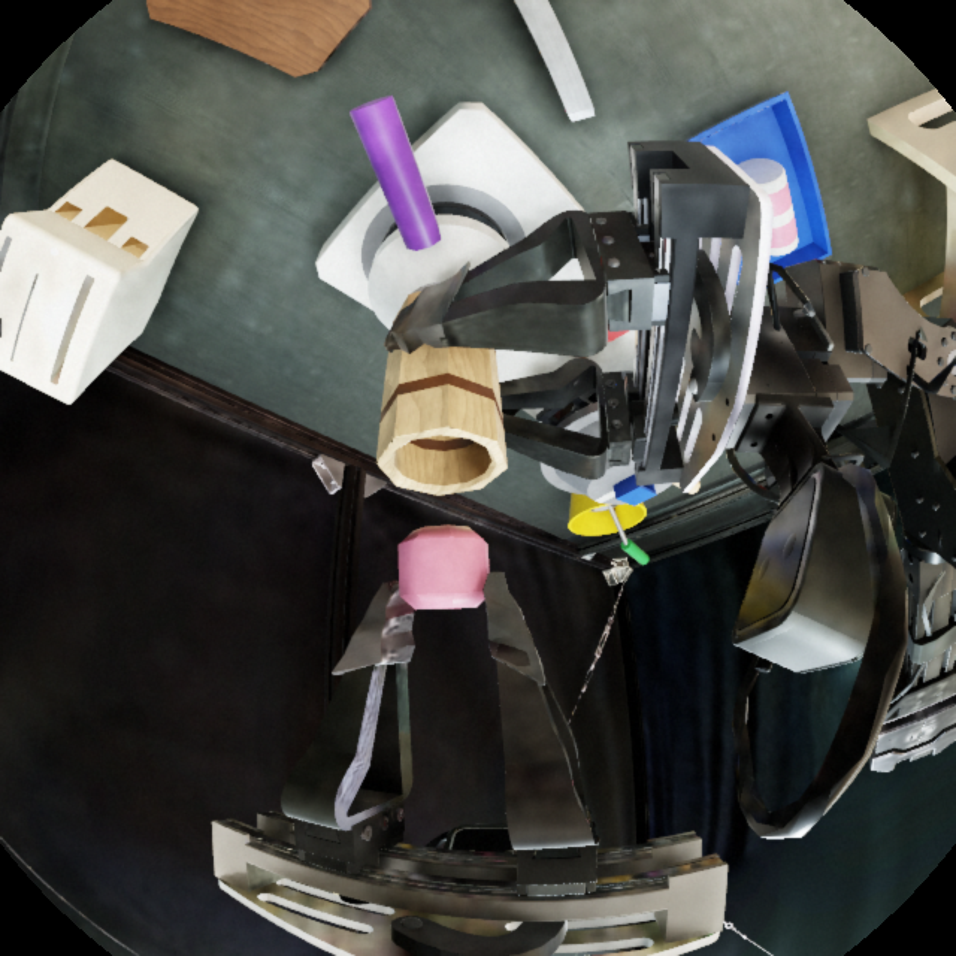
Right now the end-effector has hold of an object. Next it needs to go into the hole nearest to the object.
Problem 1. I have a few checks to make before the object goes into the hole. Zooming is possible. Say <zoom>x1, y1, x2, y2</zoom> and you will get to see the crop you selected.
<zoom>260, 370, 570, 680</zoom>
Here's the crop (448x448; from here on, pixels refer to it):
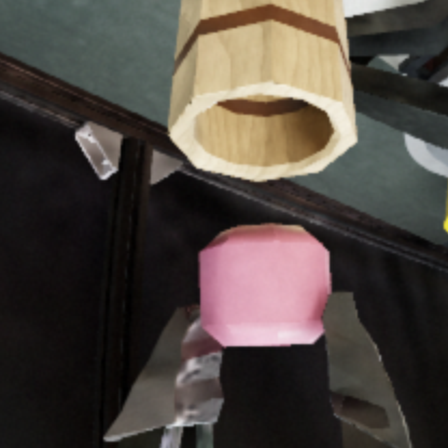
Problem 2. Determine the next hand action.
Tilt the object's rear end 11° toward the camera, pivoting on its leading end. Shift the object 3 mm toward the camera. Then push it straight in.
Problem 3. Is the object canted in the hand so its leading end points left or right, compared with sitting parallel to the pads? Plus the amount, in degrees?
0°
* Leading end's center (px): [264, 232]
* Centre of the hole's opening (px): [263, 138]
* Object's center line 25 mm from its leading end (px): [269, 345]
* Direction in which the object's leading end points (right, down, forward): [-0.05, -0.95, 0.31]
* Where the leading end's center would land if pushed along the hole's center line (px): [263, 145]
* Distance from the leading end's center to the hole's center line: 3 mm
